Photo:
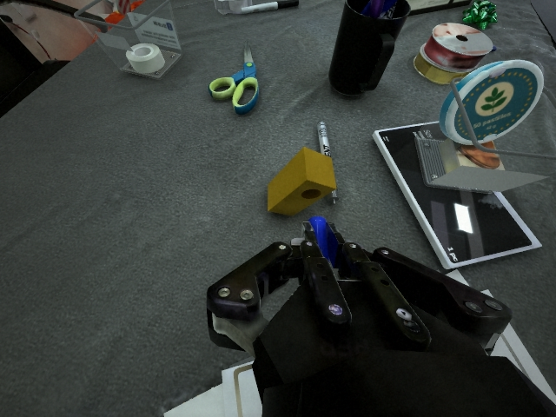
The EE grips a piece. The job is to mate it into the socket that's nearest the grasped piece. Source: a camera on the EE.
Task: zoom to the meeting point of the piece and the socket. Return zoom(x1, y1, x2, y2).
zoom(260, 170, 360, 270)
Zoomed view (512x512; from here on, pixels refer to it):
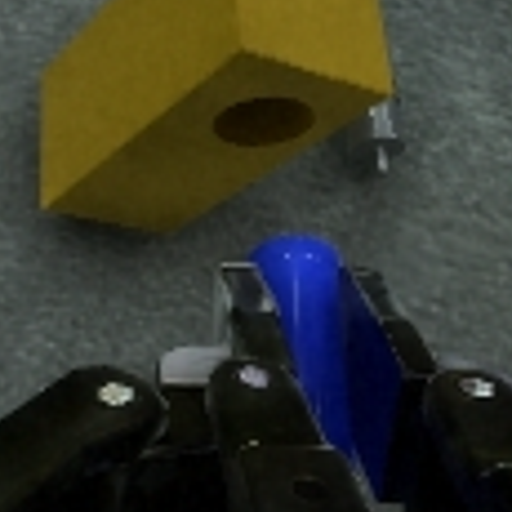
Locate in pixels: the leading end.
(292, 257)
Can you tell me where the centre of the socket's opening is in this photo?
(263, 123)
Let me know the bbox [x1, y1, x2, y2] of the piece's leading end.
[245, 233, 340, 280]
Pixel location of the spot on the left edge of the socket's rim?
(211, 128)
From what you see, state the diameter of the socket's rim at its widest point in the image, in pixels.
104
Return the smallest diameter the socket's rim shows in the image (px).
48
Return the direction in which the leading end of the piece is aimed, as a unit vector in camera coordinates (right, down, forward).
[0.05, -0.83, 0.55]
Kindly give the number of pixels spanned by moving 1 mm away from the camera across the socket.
2.5
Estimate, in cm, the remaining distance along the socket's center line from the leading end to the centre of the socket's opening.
2.47 cm
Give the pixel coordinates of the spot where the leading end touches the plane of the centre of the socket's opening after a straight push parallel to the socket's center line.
(279, 138)
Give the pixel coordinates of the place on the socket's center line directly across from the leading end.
(275, 245)
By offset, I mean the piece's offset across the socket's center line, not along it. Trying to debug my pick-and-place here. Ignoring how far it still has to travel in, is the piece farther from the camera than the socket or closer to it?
Farther
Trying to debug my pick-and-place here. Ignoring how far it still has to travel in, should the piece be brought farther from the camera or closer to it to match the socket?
Closer
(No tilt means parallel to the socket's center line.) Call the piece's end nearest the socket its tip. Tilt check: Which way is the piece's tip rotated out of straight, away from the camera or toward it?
The tip is rotated 10° away from the camera.
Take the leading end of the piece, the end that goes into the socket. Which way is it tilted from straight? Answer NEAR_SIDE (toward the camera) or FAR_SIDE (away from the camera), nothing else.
FAR_SIDE
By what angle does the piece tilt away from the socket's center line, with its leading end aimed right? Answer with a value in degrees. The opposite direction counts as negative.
2
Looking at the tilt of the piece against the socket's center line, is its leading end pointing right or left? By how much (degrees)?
2 deg right
